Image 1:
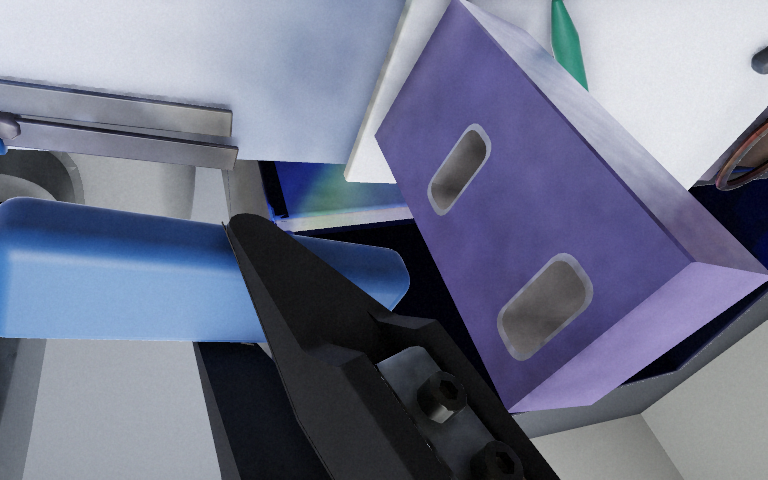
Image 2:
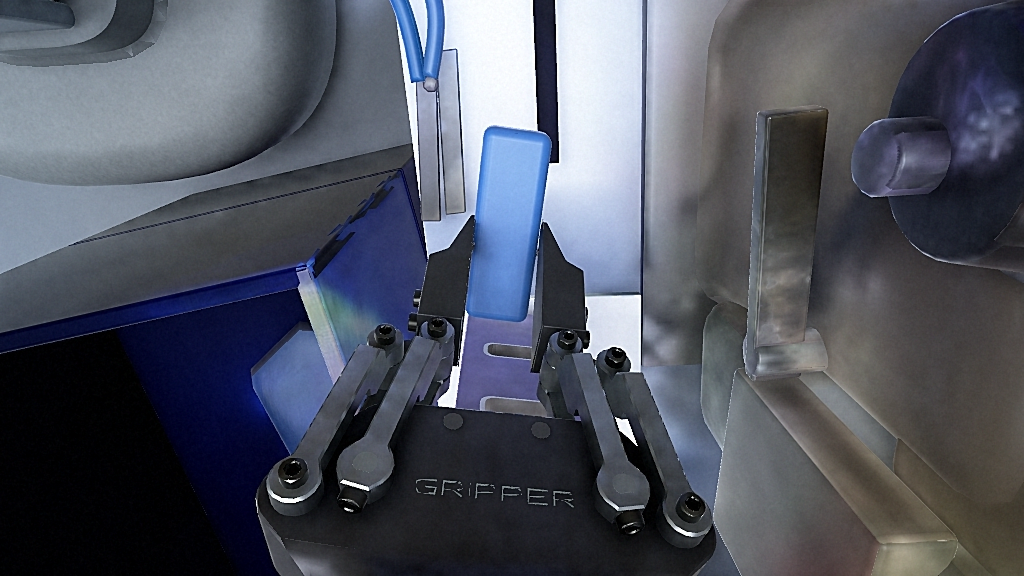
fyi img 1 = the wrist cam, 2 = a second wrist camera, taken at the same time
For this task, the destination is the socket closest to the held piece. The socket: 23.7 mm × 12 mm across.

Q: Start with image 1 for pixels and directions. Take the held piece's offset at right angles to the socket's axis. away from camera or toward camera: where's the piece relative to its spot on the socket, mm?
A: away from camera, 14.7 mm
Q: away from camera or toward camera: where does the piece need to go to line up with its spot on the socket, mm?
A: toward camera, 14.7 mm
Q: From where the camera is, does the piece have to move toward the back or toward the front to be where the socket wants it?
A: front
